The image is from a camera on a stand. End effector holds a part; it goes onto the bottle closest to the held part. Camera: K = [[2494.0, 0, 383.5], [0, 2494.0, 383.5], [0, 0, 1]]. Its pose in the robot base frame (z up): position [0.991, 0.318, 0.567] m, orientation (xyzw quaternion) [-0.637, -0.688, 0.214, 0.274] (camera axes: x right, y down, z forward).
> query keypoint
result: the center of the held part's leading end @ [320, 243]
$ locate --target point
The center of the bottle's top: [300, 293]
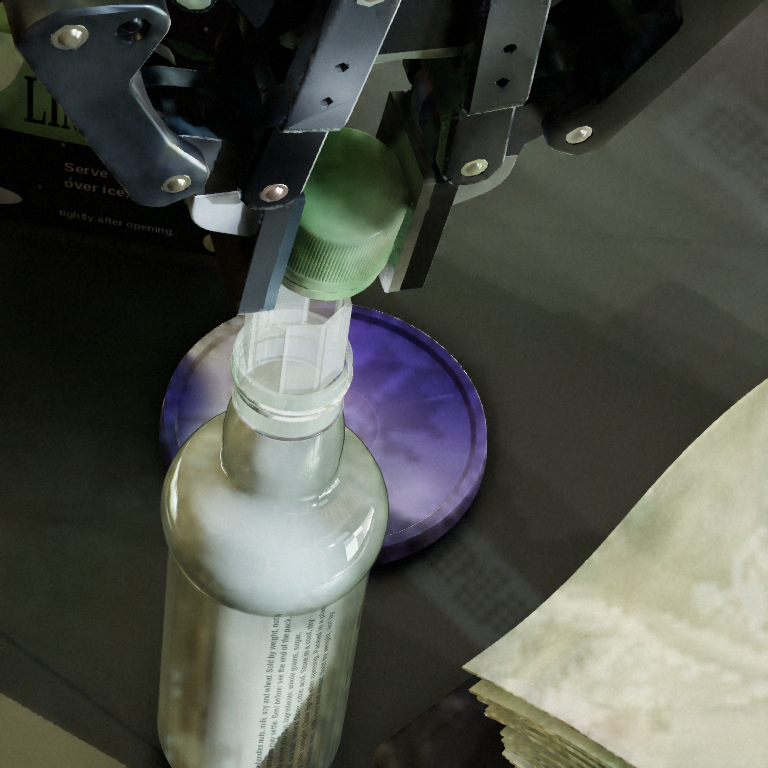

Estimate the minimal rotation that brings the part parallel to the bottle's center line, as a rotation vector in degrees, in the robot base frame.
[7, -13, 0]

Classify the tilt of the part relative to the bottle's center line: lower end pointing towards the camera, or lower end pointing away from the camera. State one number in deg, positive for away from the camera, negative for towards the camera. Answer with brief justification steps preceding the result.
Lower end at [320, 243]
20 mm back along its center line: [341, 189]
If it were straight, that would be at [330, 169]
The difference has a component of 16.7 px towards the camera
At about 3.86 px/mm, that's 16.7 / 3.86 = 4.3 mm
Its top leans asin(4.3 / 20) = 12° that way, so its lower end points away from the camera
=> +12

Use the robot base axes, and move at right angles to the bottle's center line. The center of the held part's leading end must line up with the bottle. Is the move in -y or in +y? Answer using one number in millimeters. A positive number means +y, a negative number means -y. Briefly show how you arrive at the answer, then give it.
Move right ≈ -2.8 mm, along [0.03, 1.00, 0.00]
Move away from the camera ≈ -1.6 mm, along [-1.00, 0.03, 0.00]
y: -2.8 × 1.0 + -1.6 × 0.03 = -2.8 mm
=> -2.8

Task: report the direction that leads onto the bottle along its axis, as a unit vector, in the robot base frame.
[0.00, 0.00, -1.00]

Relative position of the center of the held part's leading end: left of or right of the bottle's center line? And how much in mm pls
2.8 mm right

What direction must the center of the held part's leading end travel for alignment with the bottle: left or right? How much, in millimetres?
2.8 mm left

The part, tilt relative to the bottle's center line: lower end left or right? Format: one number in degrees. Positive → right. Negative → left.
-7

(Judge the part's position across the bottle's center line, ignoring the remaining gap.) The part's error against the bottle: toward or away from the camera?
Away

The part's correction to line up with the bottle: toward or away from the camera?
Toward

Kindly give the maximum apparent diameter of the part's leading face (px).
131

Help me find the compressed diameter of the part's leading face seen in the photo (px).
111

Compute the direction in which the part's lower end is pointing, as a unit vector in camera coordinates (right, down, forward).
[-0.21, 0.44, 0.87]

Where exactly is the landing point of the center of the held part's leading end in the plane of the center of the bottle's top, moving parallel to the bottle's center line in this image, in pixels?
[315, 289]
